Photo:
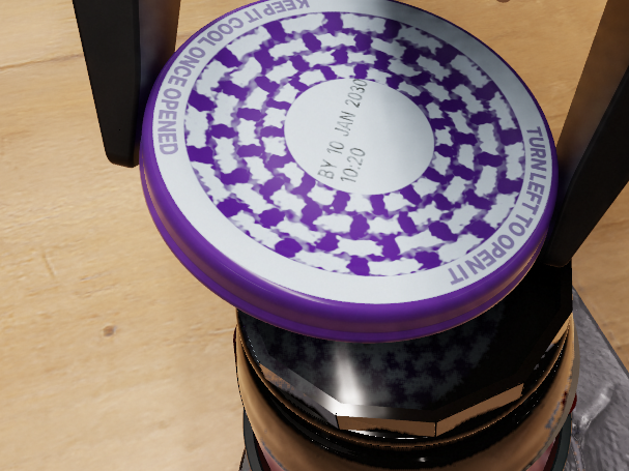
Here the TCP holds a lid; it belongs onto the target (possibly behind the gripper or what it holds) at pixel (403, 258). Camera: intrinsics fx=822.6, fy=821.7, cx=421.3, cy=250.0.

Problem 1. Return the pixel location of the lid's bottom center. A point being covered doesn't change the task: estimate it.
(355, 160)
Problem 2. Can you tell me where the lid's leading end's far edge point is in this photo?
(347, 18)
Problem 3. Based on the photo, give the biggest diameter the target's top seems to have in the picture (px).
347 px
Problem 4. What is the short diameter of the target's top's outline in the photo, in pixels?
292 px
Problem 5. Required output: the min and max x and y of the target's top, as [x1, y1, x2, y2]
[228, 129, 573, 421]
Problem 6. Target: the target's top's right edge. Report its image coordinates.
(574, 246)
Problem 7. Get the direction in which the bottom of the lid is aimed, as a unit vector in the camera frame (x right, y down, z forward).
[-0.20, 0.54, 0.82]
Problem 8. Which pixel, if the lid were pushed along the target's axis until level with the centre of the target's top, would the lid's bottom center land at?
(360, 214)
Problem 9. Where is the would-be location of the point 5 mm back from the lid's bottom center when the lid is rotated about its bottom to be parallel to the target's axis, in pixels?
(352, 140)
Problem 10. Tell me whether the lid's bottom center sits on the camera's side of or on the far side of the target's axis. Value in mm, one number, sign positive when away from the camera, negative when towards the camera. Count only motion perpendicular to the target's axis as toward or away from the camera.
10
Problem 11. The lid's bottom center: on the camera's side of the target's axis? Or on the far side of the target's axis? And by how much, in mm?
far side, 10 mm
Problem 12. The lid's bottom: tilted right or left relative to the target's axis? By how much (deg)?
left, 11 degrees
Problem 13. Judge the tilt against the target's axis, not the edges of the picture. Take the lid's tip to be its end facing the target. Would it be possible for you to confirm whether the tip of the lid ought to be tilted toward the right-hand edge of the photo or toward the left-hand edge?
It ought to be tilted toward the right-hand edge.
